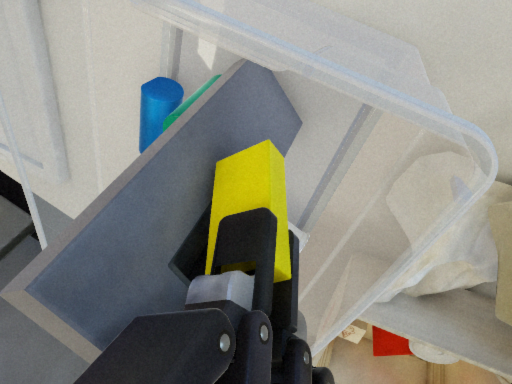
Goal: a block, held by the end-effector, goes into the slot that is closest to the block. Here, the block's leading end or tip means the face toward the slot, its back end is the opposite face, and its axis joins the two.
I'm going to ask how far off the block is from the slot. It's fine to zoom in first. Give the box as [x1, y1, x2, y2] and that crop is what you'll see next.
[10, 104, 290, 384]
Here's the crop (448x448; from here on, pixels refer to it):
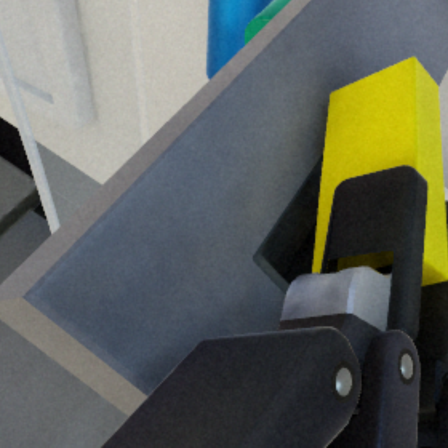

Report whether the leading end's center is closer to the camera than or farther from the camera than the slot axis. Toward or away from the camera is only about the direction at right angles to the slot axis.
closer

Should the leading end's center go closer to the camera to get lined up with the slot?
no

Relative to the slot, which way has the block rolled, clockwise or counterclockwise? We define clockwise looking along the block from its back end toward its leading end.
counterclockwise

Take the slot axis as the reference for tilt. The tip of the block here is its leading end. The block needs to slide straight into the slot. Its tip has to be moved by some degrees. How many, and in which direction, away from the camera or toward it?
12 degrees, away from the camera.

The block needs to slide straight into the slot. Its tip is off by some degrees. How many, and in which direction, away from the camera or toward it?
12 degrees, toward the camera.

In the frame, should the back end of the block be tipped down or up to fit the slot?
down

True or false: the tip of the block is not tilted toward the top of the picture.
True
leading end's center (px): (336, 190)
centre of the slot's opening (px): (338, 189)
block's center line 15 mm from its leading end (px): (384, 173)
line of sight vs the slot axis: 46°
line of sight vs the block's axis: 58°
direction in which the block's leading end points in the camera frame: [-0.85, 0.32, 0.42]
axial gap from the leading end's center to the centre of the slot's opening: 6 mm
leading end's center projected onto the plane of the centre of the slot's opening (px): (320, 194)
